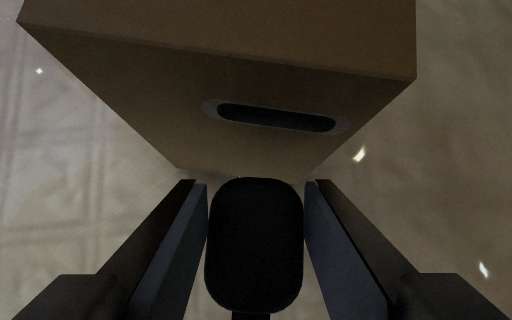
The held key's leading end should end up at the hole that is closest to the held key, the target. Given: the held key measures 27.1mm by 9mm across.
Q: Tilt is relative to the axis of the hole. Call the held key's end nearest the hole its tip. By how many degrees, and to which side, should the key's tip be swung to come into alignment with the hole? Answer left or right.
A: 4 degrees, right
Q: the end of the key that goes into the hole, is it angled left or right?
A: left
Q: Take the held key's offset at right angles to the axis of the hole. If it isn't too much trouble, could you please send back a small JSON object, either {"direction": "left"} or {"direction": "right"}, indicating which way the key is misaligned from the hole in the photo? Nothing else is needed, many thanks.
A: {"direction": "left"}
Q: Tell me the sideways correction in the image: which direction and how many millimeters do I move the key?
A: Right, 2 mm
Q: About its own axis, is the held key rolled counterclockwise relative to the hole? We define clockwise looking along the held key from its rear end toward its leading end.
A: yes
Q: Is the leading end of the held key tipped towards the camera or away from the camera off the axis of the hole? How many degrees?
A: 1° towards
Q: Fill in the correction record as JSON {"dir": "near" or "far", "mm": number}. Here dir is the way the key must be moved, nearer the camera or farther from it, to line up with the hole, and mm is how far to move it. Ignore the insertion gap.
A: {"dir": "near", "mm": 20}
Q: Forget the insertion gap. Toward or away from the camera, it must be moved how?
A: Toward the camera
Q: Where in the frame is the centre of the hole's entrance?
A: (275, 118)
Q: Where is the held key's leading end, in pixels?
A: (258, 178)
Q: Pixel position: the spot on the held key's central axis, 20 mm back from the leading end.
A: (254, 248)
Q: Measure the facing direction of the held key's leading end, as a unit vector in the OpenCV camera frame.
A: [0.06, -0.97, 0.24]
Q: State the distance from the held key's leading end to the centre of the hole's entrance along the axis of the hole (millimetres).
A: 11
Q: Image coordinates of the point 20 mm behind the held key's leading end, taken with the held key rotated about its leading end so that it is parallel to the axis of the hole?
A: (249, 248)
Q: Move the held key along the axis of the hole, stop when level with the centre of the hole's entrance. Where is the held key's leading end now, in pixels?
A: (263, 143)
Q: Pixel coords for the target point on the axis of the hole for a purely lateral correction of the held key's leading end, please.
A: (270, 162)
